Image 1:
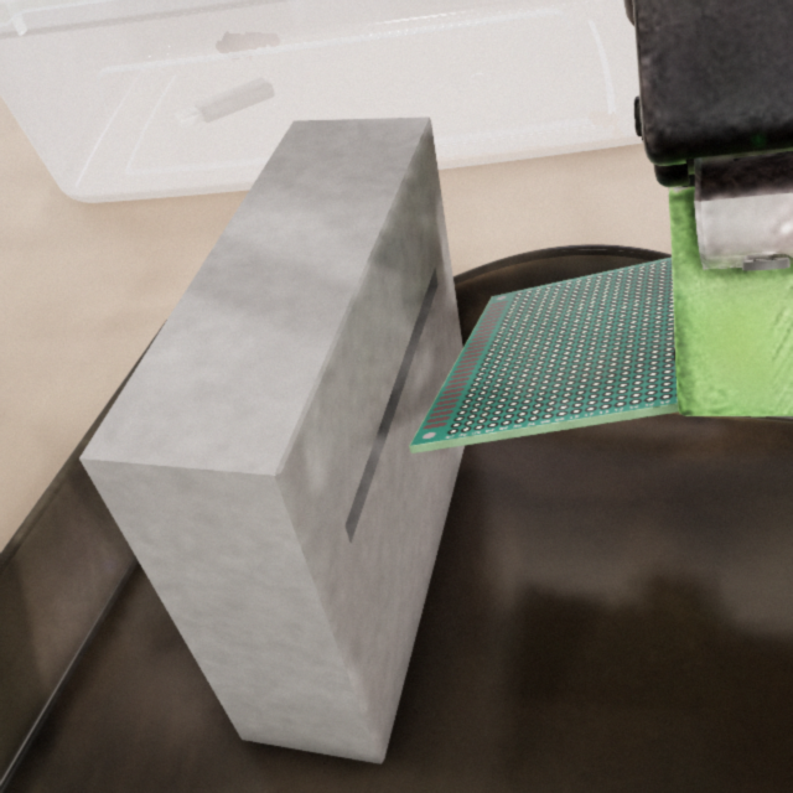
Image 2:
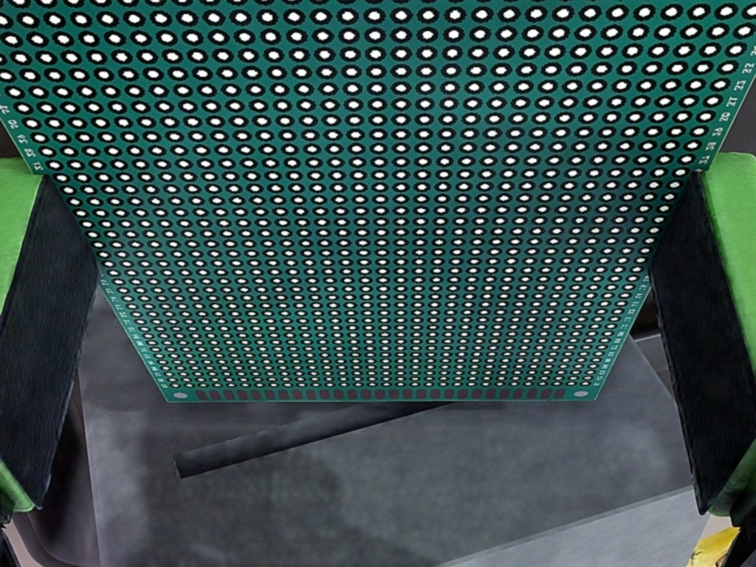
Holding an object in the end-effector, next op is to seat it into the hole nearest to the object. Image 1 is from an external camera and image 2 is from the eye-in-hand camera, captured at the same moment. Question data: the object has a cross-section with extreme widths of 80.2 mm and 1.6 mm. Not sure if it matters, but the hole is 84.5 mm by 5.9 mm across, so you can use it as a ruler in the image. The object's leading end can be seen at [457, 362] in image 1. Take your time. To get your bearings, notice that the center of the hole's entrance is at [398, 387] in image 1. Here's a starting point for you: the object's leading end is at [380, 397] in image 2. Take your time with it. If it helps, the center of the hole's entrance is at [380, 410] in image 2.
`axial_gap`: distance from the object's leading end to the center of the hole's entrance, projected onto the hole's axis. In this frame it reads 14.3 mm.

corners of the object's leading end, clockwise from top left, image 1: [491, 296], [493, 302], [411, 453], [408, 446]
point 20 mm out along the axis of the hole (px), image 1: [484, 392]
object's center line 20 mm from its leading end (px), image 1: [546, 344]
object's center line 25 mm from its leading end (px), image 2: [377, 339]
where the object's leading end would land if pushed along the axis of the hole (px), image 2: [381, 440]
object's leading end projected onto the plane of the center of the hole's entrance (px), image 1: [395, 359]
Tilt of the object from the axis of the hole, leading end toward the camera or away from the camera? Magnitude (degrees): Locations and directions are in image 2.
14° away
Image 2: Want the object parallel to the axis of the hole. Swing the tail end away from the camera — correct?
yes
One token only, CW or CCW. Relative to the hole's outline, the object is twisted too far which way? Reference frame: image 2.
CW
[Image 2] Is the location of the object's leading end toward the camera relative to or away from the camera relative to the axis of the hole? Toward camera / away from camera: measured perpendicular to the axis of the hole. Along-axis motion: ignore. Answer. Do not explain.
toward
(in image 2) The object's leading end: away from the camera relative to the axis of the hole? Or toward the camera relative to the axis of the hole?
toward
